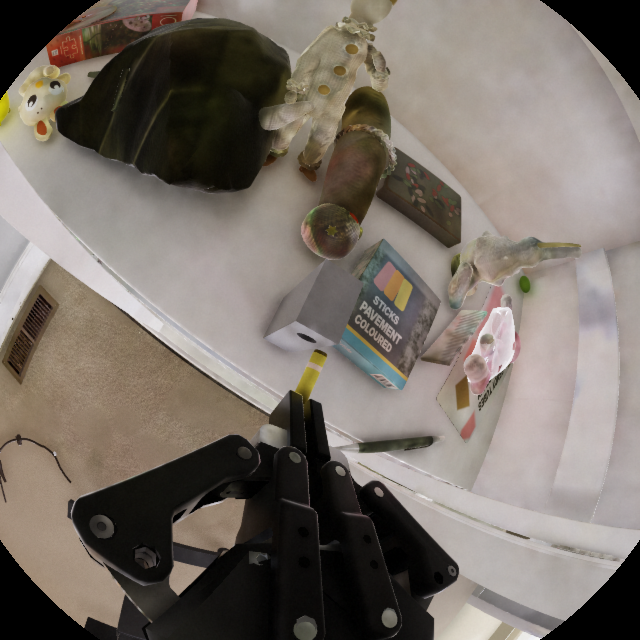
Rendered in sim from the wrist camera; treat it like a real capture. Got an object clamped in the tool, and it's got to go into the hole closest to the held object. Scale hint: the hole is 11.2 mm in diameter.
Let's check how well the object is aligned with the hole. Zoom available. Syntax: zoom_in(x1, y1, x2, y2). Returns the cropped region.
zoom_in(250, 310, 350, 410)
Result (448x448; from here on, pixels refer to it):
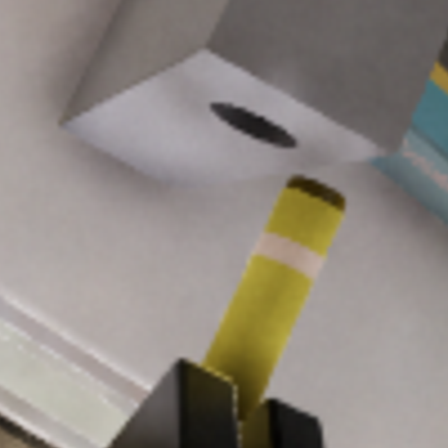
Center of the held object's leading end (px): (319, 188)
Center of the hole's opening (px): (253, 125)
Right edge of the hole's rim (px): (298, 145)
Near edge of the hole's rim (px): (257, 114)
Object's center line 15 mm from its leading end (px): (266, 303)
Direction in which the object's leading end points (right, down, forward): [0.40, -0.86, 0.31]
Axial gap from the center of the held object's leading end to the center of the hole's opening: 2.9 mm
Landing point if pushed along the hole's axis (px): (329, 166)
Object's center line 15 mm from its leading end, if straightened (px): (267, 304)
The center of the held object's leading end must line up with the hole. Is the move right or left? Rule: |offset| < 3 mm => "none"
Left
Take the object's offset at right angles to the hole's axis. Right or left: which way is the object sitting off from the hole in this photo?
right
